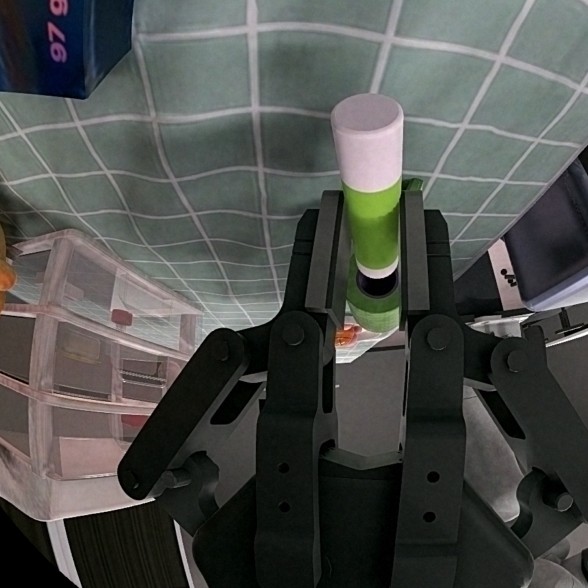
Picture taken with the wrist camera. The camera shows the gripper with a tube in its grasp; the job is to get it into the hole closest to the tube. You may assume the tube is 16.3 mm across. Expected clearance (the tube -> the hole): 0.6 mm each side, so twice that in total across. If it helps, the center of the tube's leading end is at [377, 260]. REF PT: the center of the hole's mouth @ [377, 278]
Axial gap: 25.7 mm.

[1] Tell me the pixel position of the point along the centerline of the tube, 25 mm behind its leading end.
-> [374, 224]

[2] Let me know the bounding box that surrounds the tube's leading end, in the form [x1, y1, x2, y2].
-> [356, 242, 398, 279]

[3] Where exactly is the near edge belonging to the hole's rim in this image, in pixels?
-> [378, 295]

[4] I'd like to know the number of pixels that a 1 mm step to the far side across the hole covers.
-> 2.0

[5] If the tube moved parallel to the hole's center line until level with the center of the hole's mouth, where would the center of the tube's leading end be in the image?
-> [378, 282]

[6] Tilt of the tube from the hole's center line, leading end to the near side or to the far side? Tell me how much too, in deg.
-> Near side, 5°

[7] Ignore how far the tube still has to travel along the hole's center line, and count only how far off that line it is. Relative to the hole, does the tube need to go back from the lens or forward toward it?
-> Back from the lens, 2.0 mm.

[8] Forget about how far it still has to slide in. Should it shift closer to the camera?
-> No
